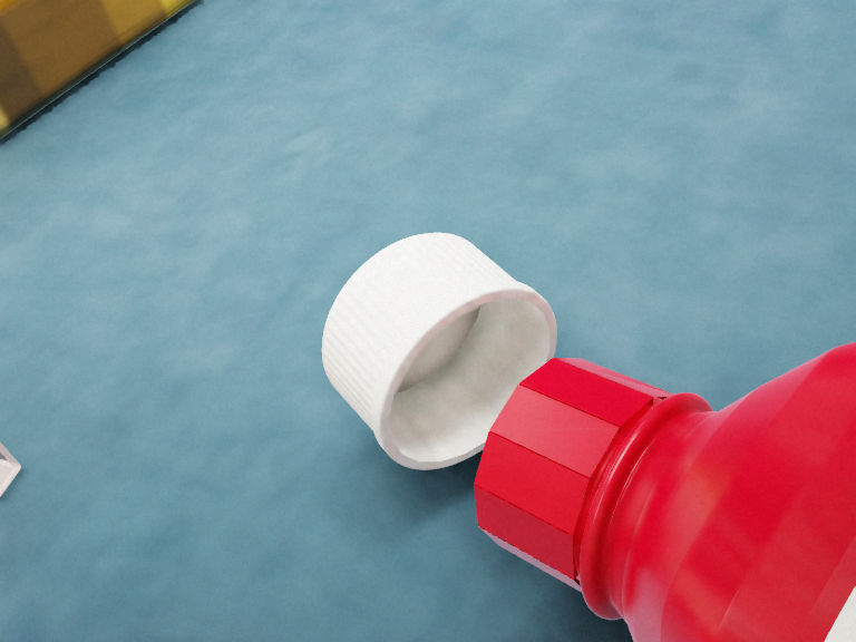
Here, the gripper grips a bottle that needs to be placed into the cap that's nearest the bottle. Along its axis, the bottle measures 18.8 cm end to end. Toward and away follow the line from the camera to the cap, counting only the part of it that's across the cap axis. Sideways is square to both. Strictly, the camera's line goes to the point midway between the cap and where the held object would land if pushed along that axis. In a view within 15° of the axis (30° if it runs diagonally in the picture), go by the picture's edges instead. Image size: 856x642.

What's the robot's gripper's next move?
Swing the bottle's rear end 17° toward the bottom of the picture, pivoting on its leading end. Move the bottle 1.5 mm toward the viewer. Then push it straight in.
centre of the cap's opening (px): (473, 383)
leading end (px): (540, 451)
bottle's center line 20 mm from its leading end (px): (645, 500)
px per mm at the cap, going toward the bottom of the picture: 5.7
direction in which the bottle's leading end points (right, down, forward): [-0.72, -0.29, 0.63]
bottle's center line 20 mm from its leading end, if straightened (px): (624, 533)
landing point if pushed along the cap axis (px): (475, 388)
